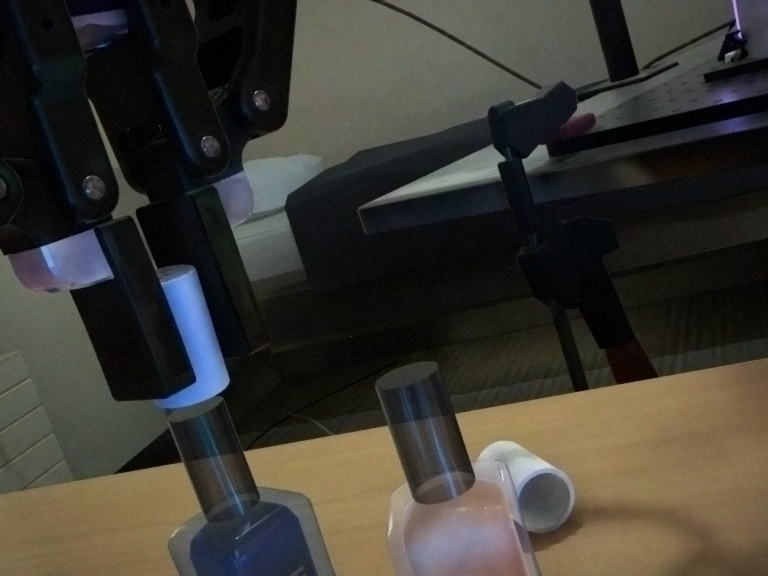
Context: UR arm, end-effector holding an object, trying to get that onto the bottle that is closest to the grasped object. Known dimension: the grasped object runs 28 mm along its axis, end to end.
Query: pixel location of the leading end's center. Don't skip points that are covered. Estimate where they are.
(192, 391)
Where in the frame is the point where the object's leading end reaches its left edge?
(154, 403)
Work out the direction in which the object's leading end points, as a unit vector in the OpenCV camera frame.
[0.22, 0.93, 0.28]
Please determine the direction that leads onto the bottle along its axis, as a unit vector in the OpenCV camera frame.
[0.31, 0.93, 0.20]
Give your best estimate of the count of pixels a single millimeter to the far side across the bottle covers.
1.1
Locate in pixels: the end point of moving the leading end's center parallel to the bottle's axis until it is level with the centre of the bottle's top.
(197, 405)
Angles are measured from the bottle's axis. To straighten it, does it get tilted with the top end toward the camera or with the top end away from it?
Top away
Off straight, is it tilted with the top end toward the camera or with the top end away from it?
Top toward
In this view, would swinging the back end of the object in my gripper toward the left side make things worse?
No
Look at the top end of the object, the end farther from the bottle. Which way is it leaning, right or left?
Right
